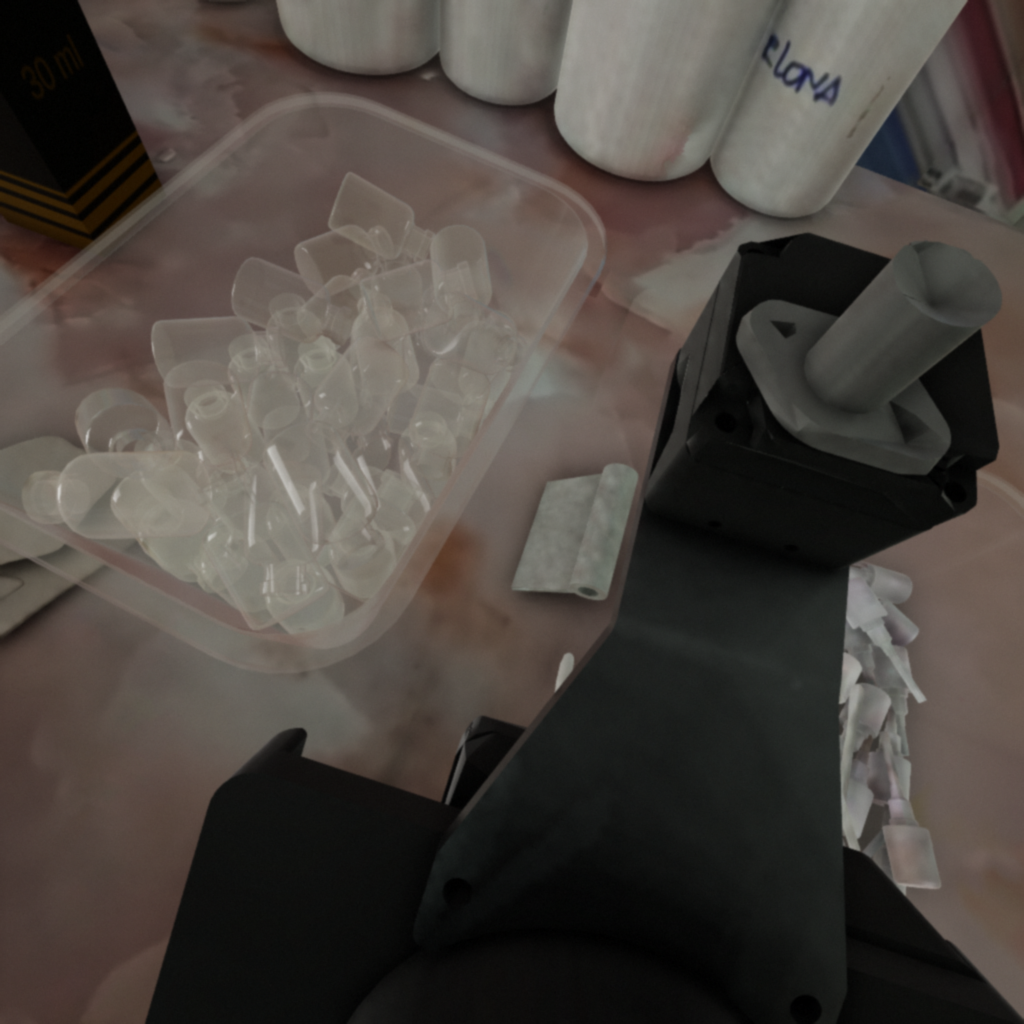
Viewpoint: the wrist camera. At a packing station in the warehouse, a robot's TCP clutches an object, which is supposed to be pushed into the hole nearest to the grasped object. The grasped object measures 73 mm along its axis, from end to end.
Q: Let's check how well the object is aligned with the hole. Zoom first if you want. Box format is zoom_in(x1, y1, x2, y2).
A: zoom_in(510, 520, 680, 690)
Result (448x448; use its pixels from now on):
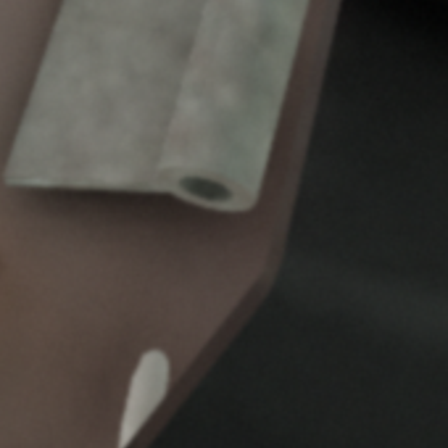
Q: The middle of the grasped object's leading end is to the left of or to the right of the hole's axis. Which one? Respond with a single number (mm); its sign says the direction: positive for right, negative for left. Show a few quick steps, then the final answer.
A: Leading end at (158, 351), hole at (205, 189)
Gap along the axis ≈ 21.4 mm
Pushed straight in, it lands at (203, 188)
Its miss has a component of 2.3 px left
Scale that way ≈ 8.11 px/mm
Offset = 2.3 / 8.11 = 0.3 mm
=> -0.3
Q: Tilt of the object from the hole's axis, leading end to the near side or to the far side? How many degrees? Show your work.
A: If it were straight, the object would be seen about 75° from end-on
It's seen about 84° from end-on
Its back end leans 84 - 75 = 9° to the far side, so its leading end points to the near side
=> Near side, 9 degrees
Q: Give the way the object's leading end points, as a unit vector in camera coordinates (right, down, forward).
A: [0.29, -0.91, 0.30]
